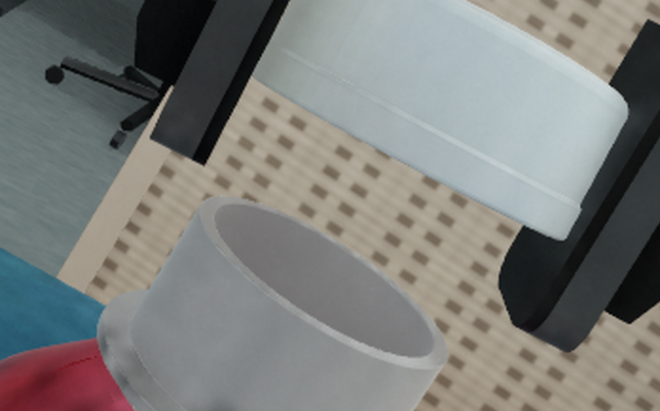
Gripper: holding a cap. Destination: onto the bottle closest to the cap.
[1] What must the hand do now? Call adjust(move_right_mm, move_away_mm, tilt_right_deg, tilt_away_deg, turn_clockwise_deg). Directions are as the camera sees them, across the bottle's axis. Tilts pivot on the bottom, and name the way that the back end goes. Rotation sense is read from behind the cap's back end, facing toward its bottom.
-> adjust(-0.1, 0.4, 5, -8, 0)
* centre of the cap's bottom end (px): (405, 156)
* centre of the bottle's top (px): (326, 276)
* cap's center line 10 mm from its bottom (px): (447, 79)
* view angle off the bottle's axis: 73°
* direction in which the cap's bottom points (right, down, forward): [-0.47, 0.88, 0.04]
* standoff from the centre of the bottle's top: 17.0 mm
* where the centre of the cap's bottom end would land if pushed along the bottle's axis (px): (327, 277)
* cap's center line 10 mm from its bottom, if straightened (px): (453, 83)
